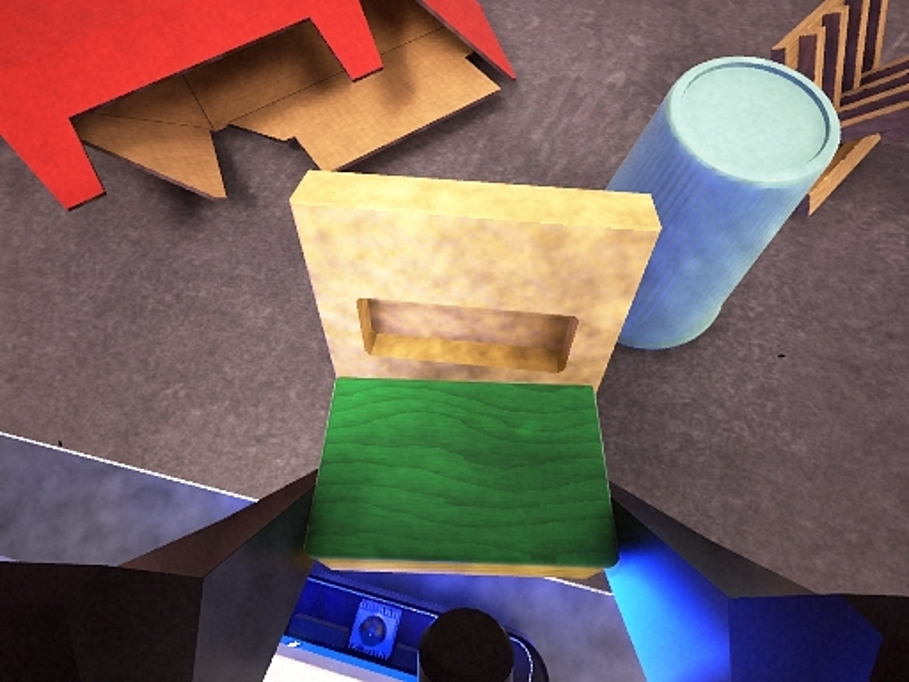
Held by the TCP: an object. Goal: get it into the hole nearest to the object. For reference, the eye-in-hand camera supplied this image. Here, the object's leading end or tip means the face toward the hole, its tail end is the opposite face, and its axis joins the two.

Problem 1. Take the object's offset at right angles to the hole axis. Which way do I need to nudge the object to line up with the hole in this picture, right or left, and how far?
Left, 2.1 mm
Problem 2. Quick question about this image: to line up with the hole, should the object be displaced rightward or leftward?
It should be displaced leftward.
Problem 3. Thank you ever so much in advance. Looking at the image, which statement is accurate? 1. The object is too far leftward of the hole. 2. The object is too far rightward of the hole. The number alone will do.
2
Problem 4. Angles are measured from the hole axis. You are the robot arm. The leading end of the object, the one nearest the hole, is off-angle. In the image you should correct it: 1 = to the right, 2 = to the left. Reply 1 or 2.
1
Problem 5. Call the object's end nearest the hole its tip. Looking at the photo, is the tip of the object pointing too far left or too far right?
It's pointing too far left.
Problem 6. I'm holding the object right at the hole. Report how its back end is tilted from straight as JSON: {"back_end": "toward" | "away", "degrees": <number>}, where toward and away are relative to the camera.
{"back_end": "away", "degrees": 10}
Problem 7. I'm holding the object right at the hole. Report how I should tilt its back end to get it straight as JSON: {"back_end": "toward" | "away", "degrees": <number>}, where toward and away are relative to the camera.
{"back_end": "toward", "degrees": 10}
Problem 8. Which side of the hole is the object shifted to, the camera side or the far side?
The camera side, 4.5 mm.
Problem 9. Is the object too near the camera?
Yes
